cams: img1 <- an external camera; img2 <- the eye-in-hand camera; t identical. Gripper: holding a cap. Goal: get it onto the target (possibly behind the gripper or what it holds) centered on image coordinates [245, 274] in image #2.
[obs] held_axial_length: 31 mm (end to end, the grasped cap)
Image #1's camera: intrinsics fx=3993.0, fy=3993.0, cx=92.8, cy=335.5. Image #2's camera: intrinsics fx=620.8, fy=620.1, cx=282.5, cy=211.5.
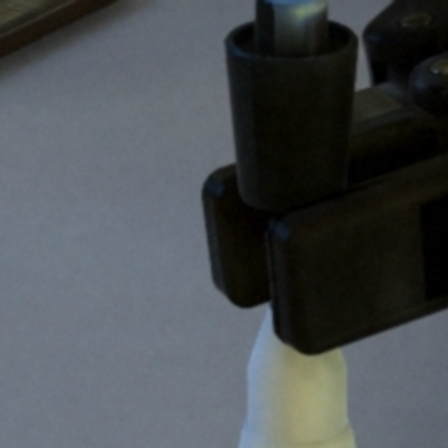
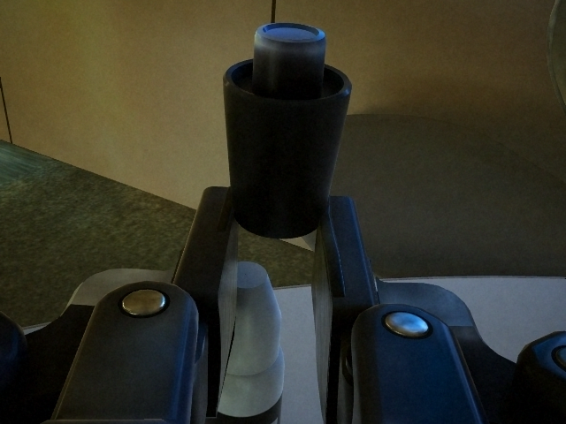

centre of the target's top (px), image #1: (296,305)
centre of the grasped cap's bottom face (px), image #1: (292,193)
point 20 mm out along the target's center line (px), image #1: (295,176)
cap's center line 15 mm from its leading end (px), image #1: (291,95)
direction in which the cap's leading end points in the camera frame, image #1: [0.03, 0.92, 0.40]
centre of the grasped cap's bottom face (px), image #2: (278,213)
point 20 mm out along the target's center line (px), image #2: (248,179)
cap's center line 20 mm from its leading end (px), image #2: (286,101)
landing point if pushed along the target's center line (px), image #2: (273,284)
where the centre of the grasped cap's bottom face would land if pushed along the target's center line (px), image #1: (293,289)
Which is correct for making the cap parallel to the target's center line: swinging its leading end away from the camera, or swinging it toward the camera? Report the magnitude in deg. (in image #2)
0 degrees
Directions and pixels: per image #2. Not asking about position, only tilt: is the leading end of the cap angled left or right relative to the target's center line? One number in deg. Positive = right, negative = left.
0
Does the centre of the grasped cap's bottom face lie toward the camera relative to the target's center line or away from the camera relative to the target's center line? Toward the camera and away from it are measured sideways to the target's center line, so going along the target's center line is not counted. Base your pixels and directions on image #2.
toward
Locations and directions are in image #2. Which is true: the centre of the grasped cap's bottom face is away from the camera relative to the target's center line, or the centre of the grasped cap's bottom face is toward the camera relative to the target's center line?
toward
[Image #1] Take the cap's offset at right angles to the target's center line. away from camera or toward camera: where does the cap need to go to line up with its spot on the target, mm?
toward camera, 6 mm
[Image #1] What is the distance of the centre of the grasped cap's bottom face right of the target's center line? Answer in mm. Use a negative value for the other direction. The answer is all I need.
-1
